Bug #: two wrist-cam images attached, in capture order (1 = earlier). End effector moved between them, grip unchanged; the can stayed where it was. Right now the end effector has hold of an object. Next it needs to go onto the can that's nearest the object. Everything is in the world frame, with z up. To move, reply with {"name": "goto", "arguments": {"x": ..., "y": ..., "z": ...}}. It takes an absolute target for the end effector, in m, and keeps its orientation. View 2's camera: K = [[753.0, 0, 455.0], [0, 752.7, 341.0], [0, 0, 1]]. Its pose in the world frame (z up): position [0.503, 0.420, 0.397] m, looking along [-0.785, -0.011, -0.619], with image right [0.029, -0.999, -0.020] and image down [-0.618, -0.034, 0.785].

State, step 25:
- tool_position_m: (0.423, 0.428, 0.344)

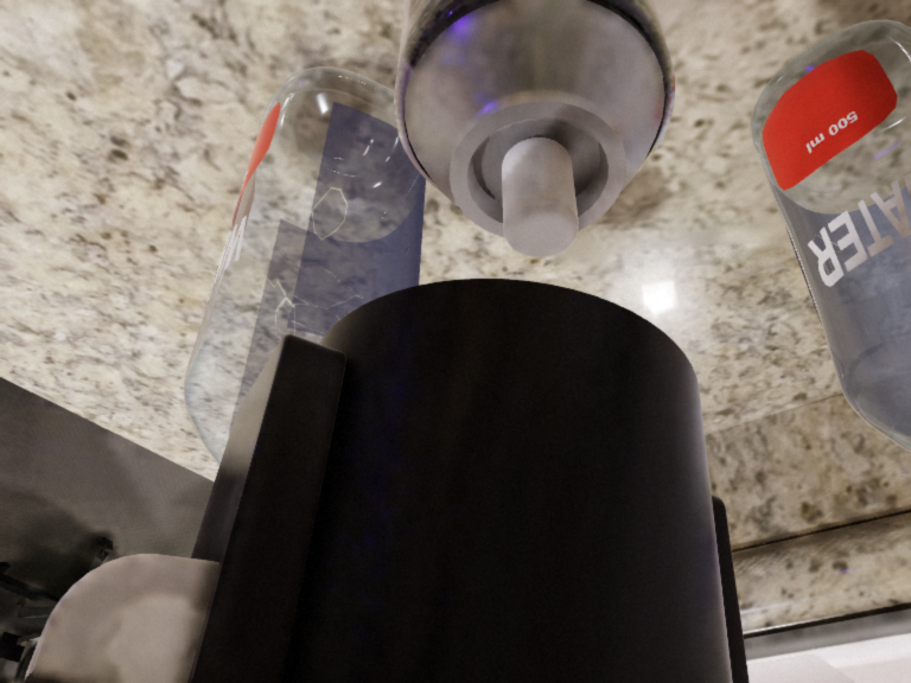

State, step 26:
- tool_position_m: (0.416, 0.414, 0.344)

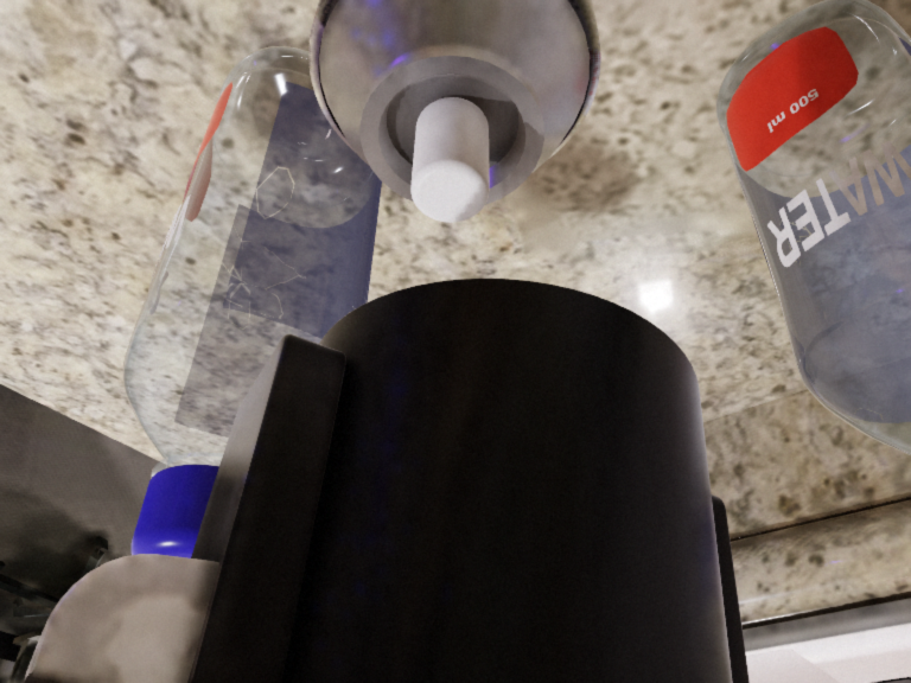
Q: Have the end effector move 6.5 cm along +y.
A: {"name": "goto", "arguments": {"x": 0.416, "y": 0.479, "z": 0.344}}
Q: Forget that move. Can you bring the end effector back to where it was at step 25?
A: {"name": "goto", "arguments": {"x": 0.423, "y": 0.428, "z": 0.344}}
